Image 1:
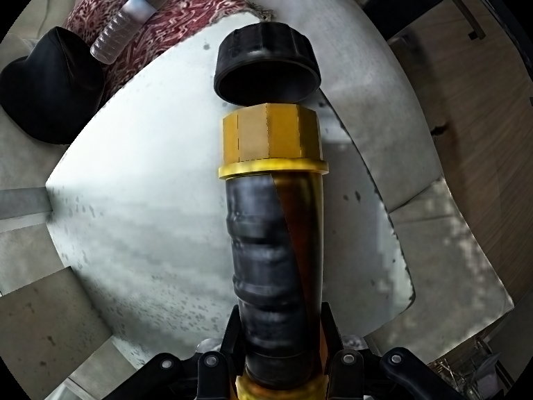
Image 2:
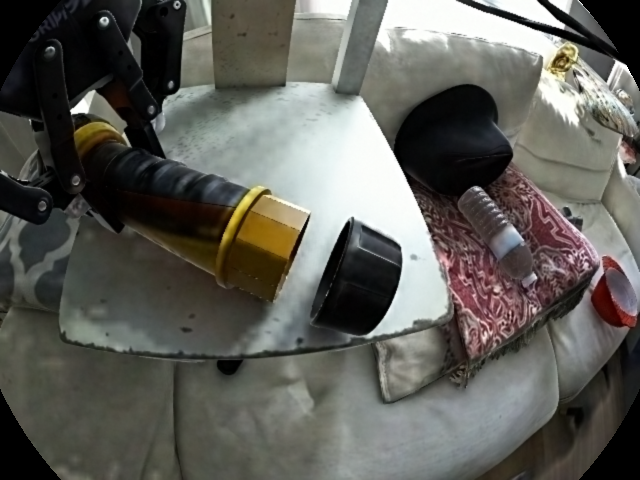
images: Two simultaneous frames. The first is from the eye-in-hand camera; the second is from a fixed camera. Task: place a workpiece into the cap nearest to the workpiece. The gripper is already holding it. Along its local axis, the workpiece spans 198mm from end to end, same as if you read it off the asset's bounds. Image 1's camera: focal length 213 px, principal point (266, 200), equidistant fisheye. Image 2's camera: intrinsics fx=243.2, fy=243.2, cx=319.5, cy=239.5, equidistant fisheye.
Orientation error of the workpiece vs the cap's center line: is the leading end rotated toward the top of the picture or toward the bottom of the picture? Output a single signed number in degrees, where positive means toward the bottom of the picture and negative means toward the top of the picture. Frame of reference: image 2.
1

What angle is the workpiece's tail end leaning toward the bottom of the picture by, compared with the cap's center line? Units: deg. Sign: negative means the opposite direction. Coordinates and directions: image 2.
-1
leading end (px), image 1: (270, 122)
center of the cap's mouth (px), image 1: (267, 87)
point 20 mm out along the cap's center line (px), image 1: (270, 125)
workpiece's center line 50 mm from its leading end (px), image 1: (276, 227)
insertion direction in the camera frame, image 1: [-0.07, -1.00, -0.04]
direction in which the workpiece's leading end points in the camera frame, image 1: [-0.06, -1.00, -0.03]
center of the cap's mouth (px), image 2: (329, 269)
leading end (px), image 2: (292, 257)
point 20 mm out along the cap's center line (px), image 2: (288, 253)
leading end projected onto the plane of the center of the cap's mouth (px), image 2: (328, 271)
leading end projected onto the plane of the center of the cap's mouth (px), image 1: (268, 90)
